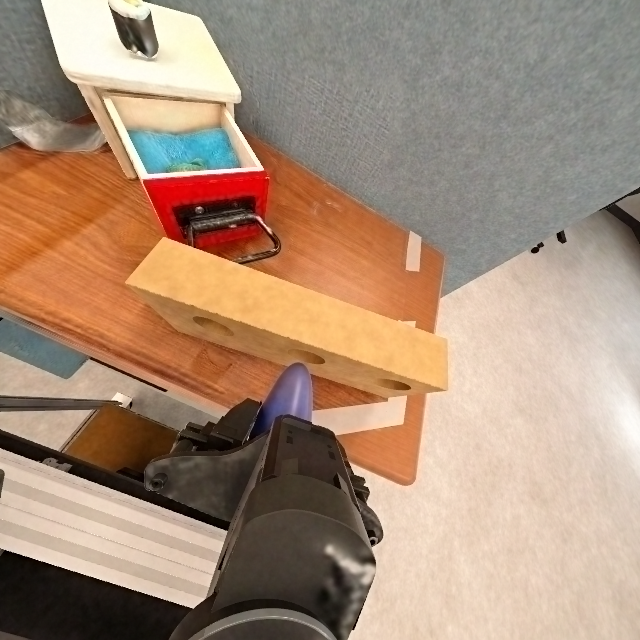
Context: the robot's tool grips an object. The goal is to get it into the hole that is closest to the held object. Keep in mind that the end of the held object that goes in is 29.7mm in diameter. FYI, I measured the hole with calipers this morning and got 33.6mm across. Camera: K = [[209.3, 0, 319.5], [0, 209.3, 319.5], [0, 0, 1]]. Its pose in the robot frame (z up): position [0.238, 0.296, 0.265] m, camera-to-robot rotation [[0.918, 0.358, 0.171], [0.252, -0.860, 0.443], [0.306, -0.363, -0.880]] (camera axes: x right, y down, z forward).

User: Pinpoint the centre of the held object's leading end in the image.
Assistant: (300, 362)
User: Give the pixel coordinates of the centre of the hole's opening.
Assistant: (306, 357)
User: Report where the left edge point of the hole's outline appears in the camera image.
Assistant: (287, 351)
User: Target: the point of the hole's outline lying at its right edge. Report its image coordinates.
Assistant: (325, 362)
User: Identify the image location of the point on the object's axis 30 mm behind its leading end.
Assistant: (289, 402)
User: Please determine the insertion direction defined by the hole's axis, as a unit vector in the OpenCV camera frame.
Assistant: [0.25, -0.86, 0.44]
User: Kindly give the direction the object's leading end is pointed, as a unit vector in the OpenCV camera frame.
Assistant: [0.23, -0.85, 0.47]
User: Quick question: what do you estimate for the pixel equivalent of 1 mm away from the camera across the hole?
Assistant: 0.3
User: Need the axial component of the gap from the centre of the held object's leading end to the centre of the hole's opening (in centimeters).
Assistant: 0.92 cm
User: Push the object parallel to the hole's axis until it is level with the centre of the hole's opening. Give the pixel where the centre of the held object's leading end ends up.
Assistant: (303, 352)
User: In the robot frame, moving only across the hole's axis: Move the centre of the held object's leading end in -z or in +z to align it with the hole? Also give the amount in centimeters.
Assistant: Can't tell exactly from this view: probably between 1.50 cm -z and 0.40 cm -z. A closer look or another angle would help.
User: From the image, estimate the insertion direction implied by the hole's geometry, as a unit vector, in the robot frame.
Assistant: [0.00, 1.00, 0.00]
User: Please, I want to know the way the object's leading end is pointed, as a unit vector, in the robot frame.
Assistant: [-0.01, 1.00, -0.03]
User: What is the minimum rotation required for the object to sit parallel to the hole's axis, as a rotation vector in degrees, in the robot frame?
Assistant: [2, 0, -1]
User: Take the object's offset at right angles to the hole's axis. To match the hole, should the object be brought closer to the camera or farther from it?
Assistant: Farther
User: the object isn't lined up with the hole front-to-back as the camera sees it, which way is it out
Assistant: forward, toward the camera
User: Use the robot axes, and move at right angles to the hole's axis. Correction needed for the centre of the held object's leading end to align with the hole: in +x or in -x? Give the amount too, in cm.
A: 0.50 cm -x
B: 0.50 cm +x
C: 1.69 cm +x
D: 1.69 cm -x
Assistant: B
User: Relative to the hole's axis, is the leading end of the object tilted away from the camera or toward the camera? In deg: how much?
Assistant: away, 2°
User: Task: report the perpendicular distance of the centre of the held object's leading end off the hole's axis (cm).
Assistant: 1.27 cm
